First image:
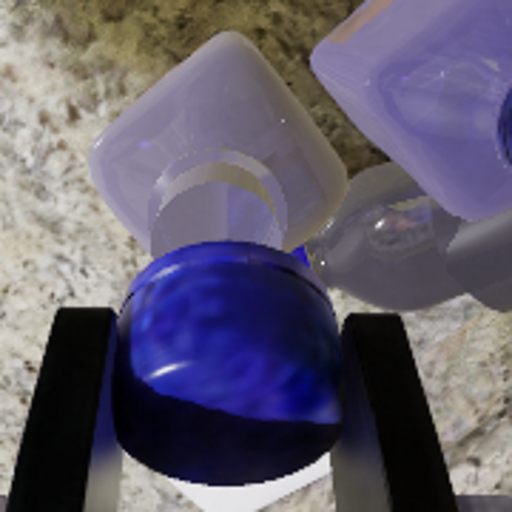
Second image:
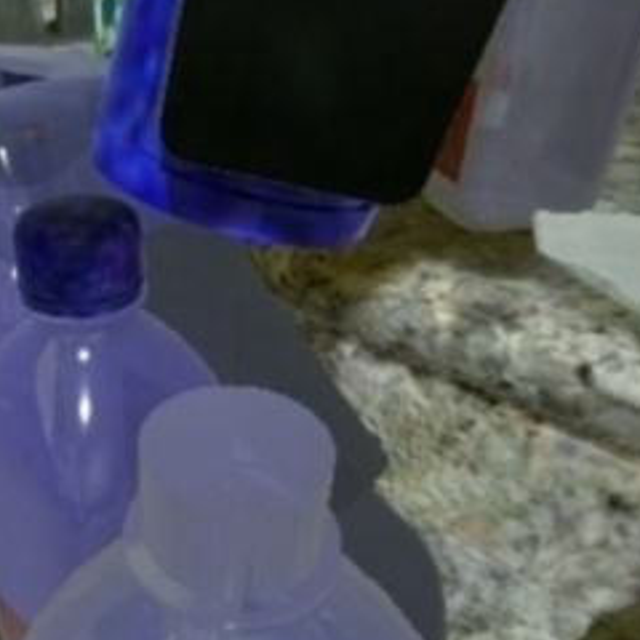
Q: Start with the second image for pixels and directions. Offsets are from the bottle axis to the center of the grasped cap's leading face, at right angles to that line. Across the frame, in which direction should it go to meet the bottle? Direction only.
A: right
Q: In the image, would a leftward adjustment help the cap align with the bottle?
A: No
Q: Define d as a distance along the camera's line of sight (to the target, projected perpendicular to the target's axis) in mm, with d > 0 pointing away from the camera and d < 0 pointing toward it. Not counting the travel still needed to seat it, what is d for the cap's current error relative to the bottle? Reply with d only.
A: 1.3
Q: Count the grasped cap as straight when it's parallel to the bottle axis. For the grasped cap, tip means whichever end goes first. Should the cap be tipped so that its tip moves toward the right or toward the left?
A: Its tip should move toward the right.
